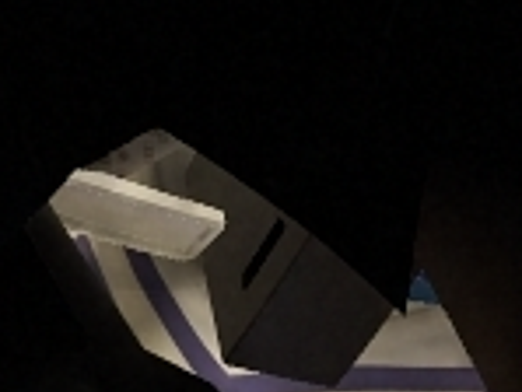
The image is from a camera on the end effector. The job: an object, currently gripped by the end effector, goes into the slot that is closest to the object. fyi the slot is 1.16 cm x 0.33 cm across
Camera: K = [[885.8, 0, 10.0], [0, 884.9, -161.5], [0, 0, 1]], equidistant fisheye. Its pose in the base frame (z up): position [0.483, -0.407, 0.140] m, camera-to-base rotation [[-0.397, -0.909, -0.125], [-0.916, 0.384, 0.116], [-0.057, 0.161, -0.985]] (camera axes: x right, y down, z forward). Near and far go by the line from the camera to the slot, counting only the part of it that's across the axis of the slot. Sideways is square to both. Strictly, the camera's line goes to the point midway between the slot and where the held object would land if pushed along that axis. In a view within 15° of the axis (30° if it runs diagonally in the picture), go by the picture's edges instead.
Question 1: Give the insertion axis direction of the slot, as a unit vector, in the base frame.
[-0.71, -0.71, 0.00]
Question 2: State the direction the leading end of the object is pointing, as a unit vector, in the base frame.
[-0.70, -0.72, 0.01]
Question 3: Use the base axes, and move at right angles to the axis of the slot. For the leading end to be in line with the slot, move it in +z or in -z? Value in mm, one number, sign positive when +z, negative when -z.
-6
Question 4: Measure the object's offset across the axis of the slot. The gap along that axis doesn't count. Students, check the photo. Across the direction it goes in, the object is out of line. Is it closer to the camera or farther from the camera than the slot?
Closer
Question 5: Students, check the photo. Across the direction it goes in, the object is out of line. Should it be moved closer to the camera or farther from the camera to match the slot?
Farther
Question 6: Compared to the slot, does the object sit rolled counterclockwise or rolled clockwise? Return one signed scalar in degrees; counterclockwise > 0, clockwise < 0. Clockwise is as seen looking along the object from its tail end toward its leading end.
-23
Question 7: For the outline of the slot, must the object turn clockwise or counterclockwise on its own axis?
Counterclockwise
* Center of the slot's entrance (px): x=262, y=253
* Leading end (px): x=209, y=237
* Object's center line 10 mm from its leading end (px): x=134, y=215
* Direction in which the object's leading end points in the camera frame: [0.93, 0.36, 0.00]
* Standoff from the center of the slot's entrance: 11 mm
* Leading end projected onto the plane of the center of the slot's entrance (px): x=285, y=259
